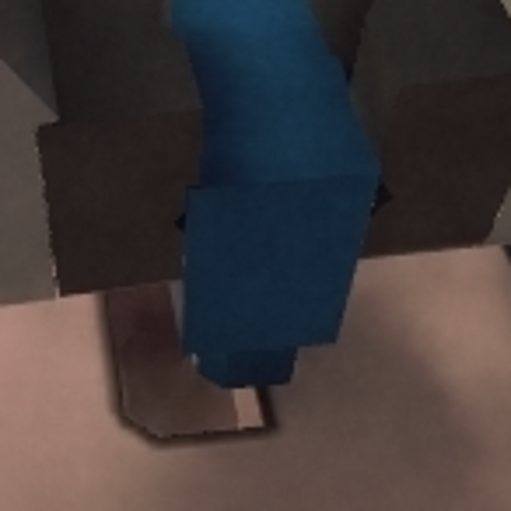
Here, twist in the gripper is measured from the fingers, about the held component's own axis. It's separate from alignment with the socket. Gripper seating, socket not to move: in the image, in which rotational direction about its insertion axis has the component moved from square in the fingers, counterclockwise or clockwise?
Clockwise

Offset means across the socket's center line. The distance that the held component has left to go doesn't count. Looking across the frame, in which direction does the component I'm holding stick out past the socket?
To the right.

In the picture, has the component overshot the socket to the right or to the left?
It has overshot to the right.

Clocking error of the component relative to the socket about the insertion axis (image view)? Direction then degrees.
CW 2 deg

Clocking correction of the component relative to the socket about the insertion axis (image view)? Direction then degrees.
CCW 2 deg

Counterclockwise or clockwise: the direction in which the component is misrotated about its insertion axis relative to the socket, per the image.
clockwise

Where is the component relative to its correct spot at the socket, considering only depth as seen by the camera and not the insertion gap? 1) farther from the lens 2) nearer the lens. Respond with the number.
1
